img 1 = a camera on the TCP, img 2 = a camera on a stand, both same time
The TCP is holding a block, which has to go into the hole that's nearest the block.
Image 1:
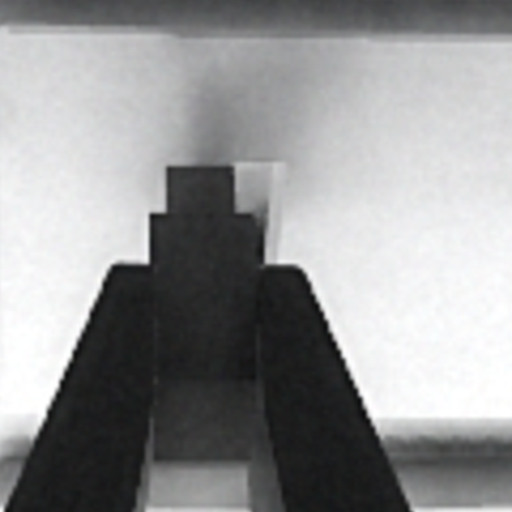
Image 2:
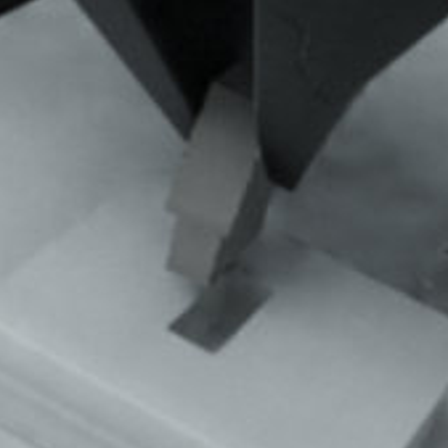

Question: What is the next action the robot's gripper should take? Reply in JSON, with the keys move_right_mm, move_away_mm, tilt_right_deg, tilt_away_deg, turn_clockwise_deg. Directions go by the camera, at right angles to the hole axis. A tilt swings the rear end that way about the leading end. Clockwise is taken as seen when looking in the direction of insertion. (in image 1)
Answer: {"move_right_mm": 4.5, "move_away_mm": 4.5, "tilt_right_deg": 1, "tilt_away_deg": 0, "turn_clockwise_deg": 3}
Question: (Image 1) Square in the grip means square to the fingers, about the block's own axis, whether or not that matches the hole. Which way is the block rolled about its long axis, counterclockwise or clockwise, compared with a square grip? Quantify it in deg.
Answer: counterclockwise, 2 degrees
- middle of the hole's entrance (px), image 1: [243, 240]
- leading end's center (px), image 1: [198, 242]
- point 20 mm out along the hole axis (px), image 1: [256, 368]
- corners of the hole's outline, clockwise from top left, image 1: [212, 161], [287, 162], [271, 314], [201, 313]
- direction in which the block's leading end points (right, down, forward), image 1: [0.03, -0.48, 0.88]
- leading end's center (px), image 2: [214, 248]
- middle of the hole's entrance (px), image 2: [223, 308]
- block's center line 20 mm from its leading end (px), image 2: [248, 123]
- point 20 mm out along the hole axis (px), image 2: [260, 188]
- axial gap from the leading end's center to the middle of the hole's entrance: 5.6 mm
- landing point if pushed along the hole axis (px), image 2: [205, 280]
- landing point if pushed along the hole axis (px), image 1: [196, 209]
